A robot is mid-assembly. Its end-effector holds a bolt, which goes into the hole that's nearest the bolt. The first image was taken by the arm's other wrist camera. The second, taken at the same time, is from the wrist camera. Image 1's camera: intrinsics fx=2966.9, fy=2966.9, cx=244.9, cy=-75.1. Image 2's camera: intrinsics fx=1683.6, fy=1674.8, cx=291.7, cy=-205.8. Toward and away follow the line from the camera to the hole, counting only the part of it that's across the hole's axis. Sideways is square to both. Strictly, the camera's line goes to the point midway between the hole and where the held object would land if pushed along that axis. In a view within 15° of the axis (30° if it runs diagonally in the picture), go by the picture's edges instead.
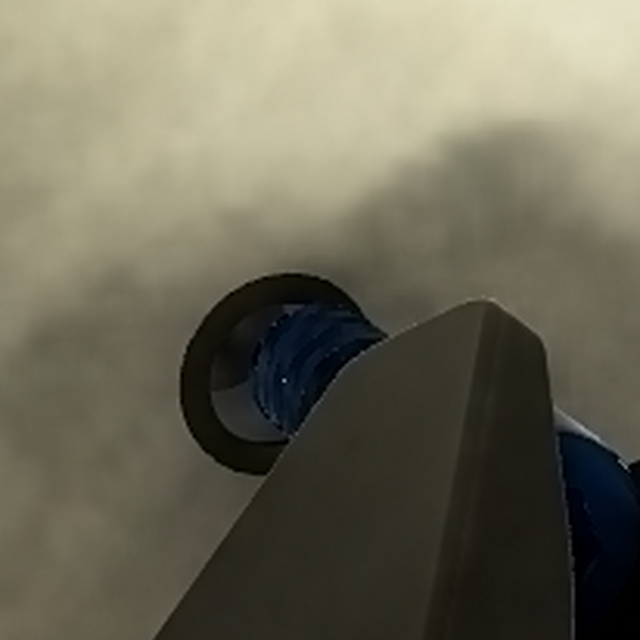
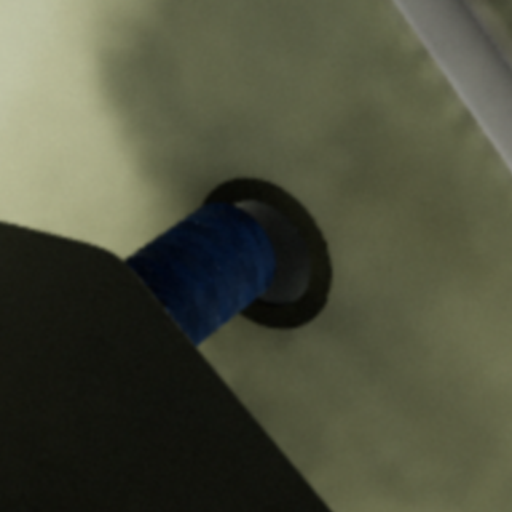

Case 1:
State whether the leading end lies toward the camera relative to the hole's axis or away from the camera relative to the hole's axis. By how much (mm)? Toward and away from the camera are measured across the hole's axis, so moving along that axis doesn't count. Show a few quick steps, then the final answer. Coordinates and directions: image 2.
Image 2: leading end at (231, 249), hole at (262, 254)
Image 1: leading end at (311, 364), hole at (279, 375)
Let g be the gap along the axis, d the offset away from image 2's camera, and s the offset downward in image 2
s ≈ -1.7 mm
In image 2 it looks 1.7 mm out along the axis: 0.67 g + 0.74 d + 0.01 s = 1.7
In image 1 it looks 1.1 mm out along the axis: 0.49 g - 0.86 d - 0.15 s = 1.1
Solving: g = 2.2 mm, d = 0.3 mm
Answer: Away, 0.3 mm
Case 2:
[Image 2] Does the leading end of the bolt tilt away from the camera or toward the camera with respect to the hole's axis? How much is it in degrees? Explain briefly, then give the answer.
If it were straight, the bolt would be seen about 43° from end-on
It's seen about 42° from end-on
Its rear end leans 43 - 42 = 1° toward the camera, so its leading end points away from the camera
Answer: Away, 1 degree
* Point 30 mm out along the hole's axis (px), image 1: (502, 567)
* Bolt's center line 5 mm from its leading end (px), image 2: (195, 276)
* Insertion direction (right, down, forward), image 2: [0.52, -0.19, 0.83]
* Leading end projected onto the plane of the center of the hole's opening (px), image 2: (246, 238)
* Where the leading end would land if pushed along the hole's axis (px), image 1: (297, 353)
